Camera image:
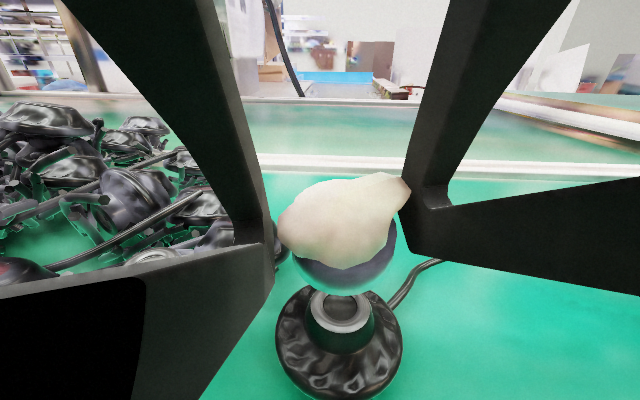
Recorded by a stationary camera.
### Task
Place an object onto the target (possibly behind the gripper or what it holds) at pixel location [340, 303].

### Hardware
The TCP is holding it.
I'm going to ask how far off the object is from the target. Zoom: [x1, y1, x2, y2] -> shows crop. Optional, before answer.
[170, 100, 470, 400]
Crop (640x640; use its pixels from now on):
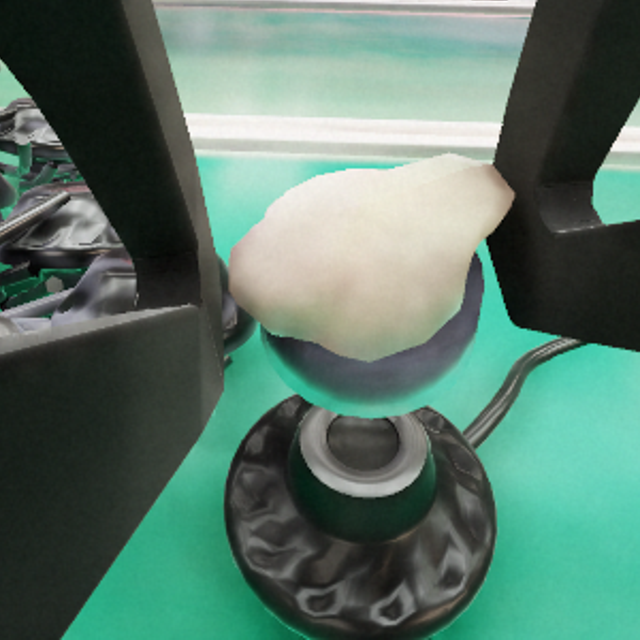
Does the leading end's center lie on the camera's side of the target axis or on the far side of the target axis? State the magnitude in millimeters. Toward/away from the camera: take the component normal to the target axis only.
camera's side, 1.9 mm
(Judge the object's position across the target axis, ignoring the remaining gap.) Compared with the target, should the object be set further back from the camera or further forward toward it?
Further back
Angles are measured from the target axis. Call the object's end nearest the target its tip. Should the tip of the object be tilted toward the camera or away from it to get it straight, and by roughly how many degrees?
Toward the camera, 13.5°
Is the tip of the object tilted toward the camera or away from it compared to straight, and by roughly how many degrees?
Away from the camera, 13.5°
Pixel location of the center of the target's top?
[363, 434]
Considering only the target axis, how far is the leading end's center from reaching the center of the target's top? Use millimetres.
22.9 mm
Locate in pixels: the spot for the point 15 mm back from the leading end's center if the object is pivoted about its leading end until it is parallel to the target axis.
[375, 204]
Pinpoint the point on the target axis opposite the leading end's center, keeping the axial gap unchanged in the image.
[374, 307]
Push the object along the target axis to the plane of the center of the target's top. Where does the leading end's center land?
[356, 445]
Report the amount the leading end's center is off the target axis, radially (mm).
2.1 mm
